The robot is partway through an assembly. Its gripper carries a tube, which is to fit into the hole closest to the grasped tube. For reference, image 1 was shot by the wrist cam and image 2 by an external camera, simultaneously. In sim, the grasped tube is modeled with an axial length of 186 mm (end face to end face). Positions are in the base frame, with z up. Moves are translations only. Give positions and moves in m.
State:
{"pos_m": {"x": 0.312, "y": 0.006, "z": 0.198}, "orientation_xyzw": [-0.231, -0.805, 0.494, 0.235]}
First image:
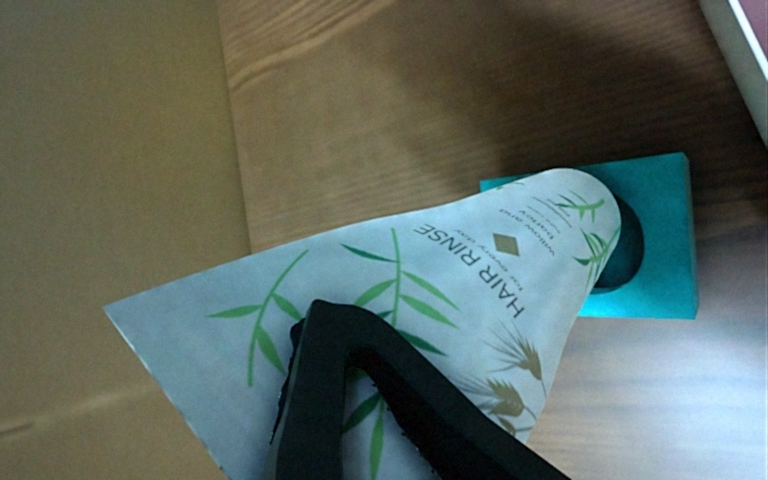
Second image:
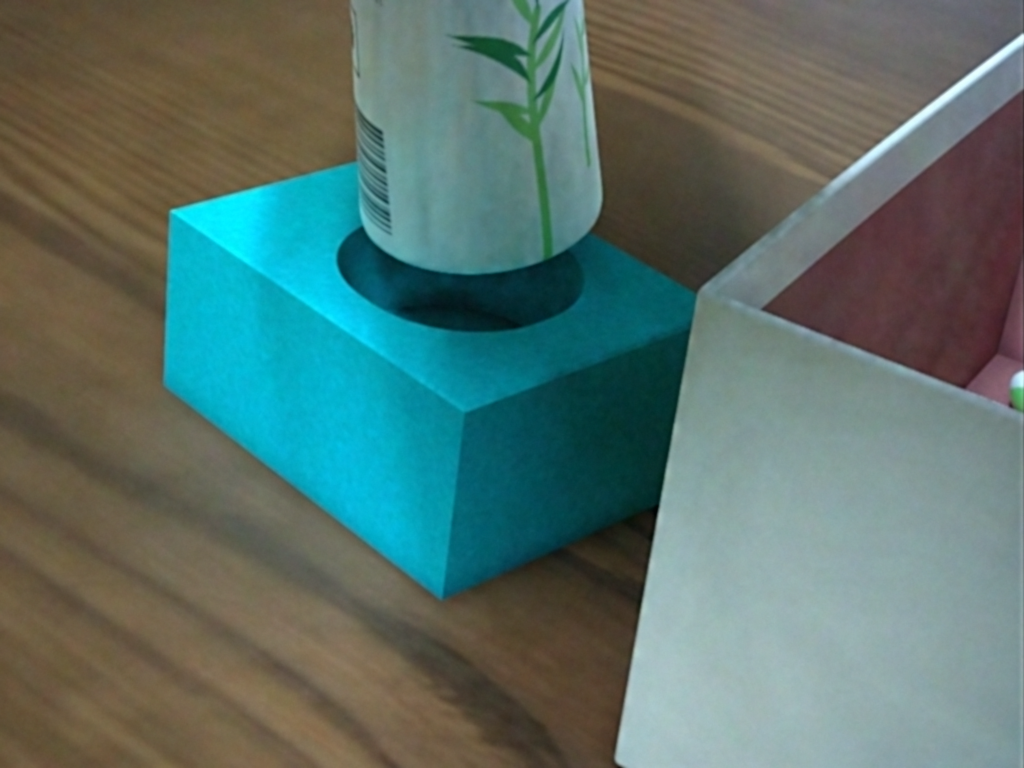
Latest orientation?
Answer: [-0.231, -0.805, 0.494, 0.235]
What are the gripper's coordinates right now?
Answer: {"x": 0.312, "y": 0.006, "z": 0.198}
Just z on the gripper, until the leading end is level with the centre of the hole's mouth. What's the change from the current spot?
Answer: {"x": 0.000, "y": 0.000, "z": -0.008}
